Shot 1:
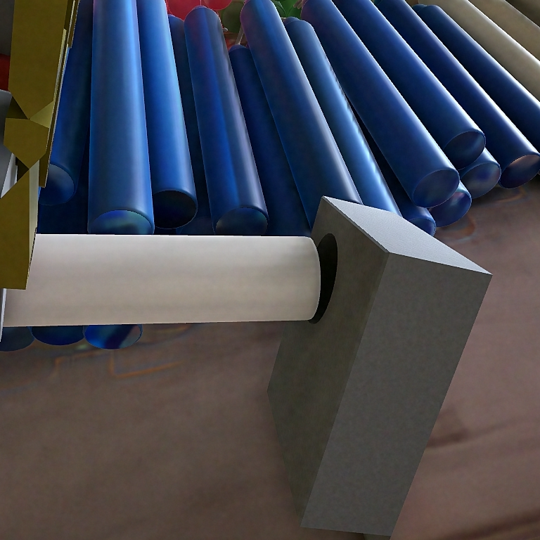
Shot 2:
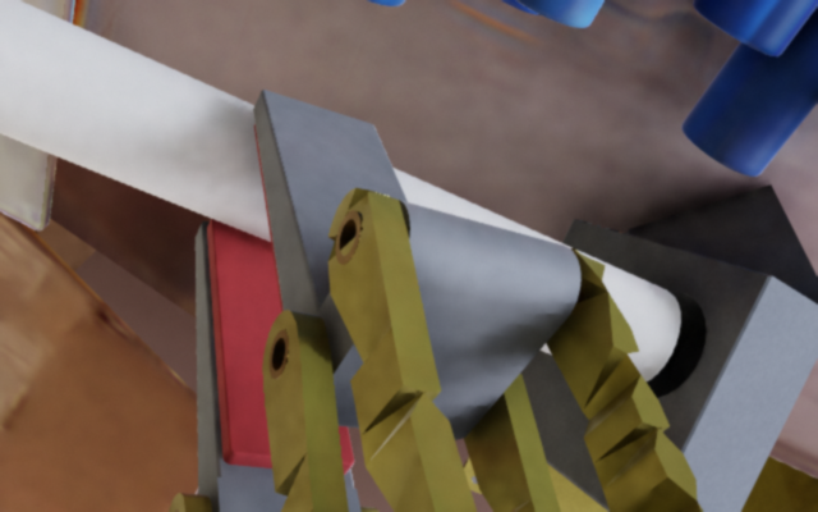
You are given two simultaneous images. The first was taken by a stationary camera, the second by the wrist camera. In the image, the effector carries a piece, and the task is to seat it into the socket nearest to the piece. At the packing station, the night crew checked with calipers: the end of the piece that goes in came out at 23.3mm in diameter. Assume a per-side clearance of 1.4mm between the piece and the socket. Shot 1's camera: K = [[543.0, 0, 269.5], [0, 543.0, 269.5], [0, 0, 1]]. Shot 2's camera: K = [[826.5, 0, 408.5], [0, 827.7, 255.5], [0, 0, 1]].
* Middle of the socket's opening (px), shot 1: (320, 278)
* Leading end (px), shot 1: (309, 278)
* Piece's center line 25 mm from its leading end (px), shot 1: (221, 278)
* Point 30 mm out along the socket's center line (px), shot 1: (215, 257)
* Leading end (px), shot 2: (648, 338)
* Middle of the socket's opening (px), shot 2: (657, 343)
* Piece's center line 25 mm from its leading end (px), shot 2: (556, 298)
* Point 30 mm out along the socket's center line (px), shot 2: (564, 295)
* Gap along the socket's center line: 0.0029 m
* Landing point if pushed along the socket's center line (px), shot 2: (656, 342)
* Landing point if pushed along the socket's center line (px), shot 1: (319, 280)
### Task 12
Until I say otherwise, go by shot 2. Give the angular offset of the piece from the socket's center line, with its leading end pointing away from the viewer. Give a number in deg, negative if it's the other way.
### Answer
-11
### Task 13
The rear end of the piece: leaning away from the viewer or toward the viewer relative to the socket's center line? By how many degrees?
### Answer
11 degrees away
